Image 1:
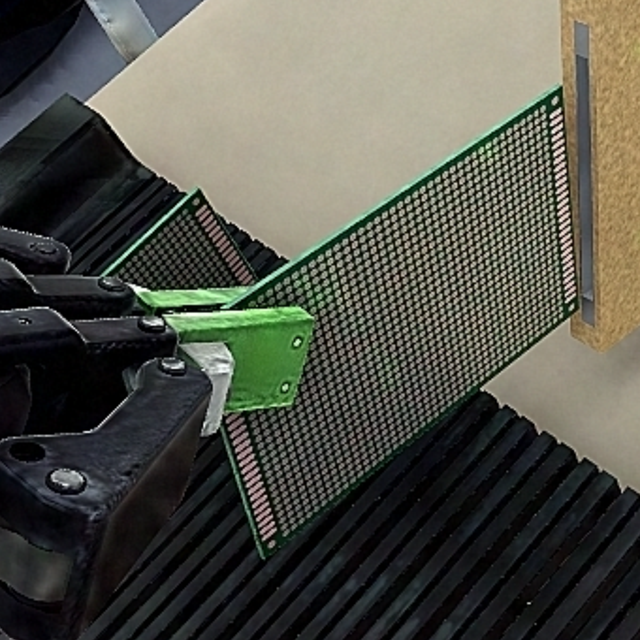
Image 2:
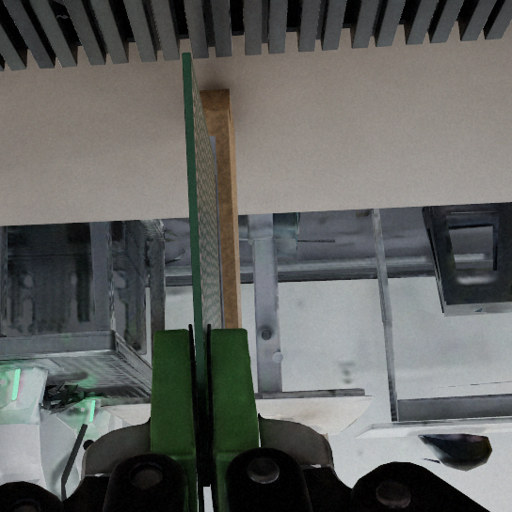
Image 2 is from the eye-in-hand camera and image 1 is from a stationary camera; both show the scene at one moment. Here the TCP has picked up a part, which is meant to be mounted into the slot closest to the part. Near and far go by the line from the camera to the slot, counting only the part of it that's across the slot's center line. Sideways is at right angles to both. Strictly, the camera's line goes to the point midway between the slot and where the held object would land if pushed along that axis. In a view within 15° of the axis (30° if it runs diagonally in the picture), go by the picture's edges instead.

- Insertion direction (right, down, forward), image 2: [0.07, -0.08, 0.99]
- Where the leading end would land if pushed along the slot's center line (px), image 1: (582, 194)
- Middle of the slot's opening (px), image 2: (215, 287)
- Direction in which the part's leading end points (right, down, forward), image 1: [0.75, -0.47, 0.47]
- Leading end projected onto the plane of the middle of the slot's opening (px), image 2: (217, 276)
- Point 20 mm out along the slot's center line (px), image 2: (212, 291)

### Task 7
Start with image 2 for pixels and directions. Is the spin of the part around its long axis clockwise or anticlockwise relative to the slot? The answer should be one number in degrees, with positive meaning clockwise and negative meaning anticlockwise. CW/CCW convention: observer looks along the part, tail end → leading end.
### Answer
0

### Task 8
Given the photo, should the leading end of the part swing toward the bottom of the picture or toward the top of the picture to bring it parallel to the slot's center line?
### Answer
Up
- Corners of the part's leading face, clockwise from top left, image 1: (558, 83), (563, 85), (579, 308), (575, 306)
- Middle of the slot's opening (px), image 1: (584, 184)
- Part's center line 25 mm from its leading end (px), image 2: (214, 276)

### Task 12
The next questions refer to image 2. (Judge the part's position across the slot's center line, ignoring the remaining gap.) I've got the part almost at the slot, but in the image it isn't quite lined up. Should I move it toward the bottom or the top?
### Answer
bottom

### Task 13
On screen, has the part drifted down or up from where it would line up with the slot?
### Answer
Up

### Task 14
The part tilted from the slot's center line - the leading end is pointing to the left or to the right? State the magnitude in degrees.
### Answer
0°

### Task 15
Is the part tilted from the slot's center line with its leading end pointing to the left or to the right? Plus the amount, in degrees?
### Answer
0°
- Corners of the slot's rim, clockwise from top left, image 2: (202, 166), (215, 165), (227, 405), (215, 406)
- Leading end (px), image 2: (216, 277)
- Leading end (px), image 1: (569, 203)

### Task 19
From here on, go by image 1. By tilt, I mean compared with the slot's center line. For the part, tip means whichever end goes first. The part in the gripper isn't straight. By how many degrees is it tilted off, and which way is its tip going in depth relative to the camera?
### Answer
3°, tip toward the camera
